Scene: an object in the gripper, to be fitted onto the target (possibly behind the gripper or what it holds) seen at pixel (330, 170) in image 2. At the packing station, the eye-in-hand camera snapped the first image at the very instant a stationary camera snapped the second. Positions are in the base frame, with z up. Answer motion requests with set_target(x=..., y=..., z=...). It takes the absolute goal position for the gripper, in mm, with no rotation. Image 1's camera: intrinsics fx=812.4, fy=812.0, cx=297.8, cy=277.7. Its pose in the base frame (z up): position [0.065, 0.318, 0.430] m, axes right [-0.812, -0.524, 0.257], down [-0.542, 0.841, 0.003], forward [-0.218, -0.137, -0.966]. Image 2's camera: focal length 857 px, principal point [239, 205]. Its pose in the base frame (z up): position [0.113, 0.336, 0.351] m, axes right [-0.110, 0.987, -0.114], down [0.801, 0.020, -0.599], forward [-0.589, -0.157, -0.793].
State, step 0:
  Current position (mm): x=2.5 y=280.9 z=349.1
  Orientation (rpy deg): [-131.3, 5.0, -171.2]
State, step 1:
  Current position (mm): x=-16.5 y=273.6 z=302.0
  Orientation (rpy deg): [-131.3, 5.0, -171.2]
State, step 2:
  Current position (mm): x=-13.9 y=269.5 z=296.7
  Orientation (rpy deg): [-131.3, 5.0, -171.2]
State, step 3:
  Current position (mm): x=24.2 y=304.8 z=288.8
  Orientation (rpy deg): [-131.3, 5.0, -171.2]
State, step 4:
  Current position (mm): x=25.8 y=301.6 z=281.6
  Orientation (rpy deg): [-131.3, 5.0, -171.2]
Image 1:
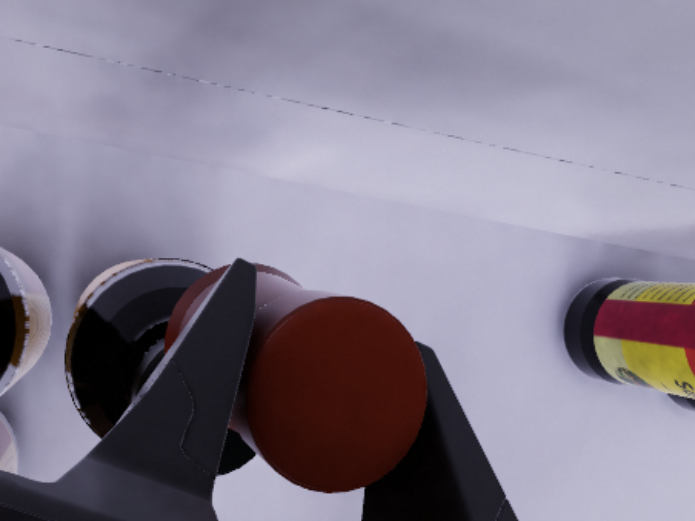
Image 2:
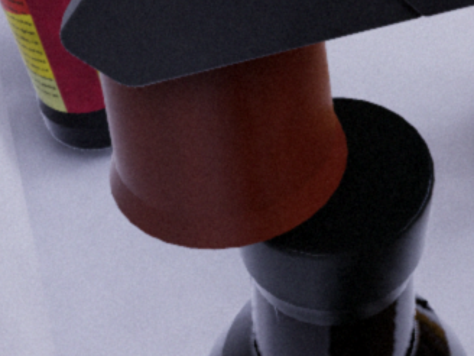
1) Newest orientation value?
[-131.3, 5.0, -171.2]

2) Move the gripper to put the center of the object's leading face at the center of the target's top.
set_target(x=25.6, y=318.1, z=278.0)

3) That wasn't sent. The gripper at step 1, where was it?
x=-16.5 y=273.6 z=302.0
